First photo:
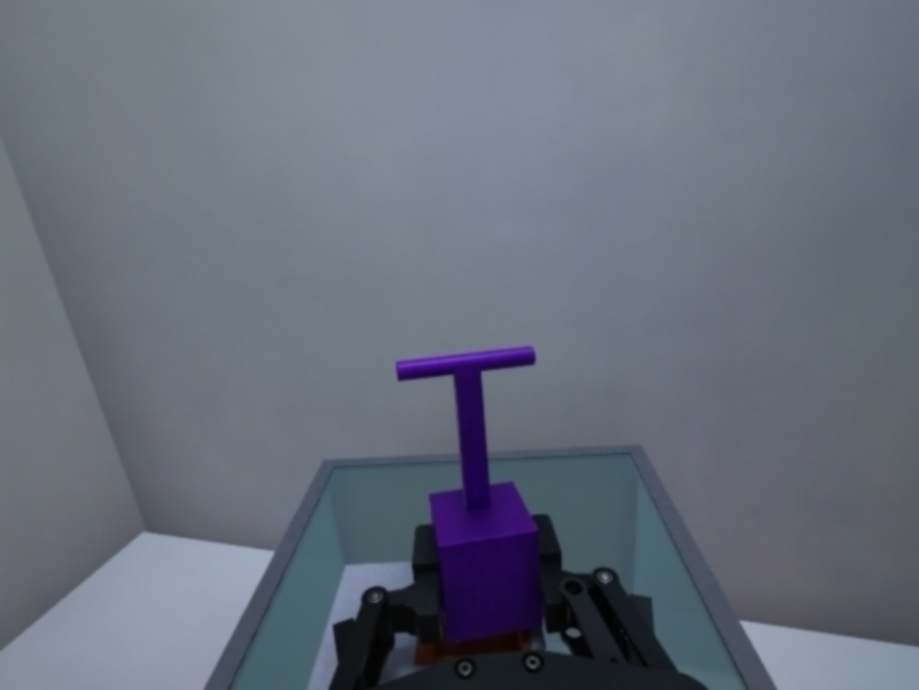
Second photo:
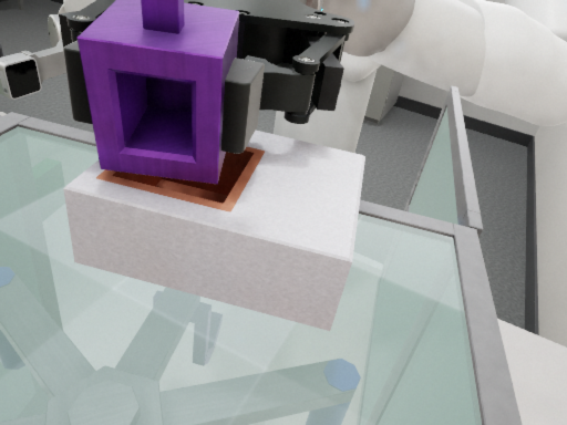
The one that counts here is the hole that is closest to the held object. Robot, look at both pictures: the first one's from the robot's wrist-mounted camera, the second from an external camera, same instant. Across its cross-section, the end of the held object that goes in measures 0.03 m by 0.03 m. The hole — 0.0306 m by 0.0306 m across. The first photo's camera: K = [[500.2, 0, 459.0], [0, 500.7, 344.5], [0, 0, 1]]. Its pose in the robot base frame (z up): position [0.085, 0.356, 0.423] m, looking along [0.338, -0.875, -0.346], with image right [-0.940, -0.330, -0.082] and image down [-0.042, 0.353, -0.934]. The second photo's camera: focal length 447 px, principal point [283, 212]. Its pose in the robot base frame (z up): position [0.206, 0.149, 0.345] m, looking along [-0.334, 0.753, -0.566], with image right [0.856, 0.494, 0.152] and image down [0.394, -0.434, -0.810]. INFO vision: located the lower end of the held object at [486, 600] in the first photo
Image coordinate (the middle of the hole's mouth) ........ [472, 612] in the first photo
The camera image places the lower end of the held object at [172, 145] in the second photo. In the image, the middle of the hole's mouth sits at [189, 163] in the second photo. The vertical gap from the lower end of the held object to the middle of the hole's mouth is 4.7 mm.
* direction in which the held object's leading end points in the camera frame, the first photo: [0.08, 0.97, 0.23]
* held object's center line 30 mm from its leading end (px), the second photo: [168, 39]
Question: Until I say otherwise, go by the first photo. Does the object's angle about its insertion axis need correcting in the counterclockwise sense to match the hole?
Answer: No.
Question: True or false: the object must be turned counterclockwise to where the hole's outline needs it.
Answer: False
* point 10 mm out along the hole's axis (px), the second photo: [190, 131]
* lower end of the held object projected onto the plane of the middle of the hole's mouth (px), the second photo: [172, 159]
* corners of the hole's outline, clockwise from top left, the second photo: [111, 175], [161, 130], [254, 152], [223, 203]
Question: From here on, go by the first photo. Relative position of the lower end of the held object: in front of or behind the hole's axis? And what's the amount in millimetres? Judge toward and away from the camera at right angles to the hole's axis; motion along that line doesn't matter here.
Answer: 0 mm
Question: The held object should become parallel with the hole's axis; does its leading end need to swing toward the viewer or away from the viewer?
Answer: away
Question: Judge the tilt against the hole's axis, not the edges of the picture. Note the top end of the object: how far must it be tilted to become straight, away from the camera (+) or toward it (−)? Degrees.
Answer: -7°
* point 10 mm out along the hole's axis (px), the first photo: [470, 590]
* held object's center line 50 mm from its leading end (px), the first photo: [475, 464]
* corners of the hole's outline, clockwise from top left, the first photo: [431, 579], [514, 575], [522, 652], [424, 656]
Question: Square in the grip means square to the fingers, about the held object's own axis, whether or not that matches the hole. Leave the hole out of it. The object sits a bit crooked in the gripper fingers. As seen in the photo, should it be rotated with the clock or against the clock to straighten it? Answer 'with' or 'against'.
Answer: with
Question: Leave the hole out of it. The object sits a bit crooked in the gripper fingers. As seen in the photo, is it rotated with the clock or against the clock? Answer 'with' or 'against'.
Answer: against
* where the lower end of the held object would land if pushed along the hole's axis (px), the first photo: [487, 611]
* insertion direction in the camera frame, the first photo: [0.08, 0.93, 0.35]
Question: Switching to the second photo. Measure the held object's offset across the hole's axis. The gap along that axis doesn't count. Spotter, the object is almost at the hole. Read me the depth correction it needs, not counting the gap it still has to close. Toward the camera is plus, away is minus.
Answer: +1 mm
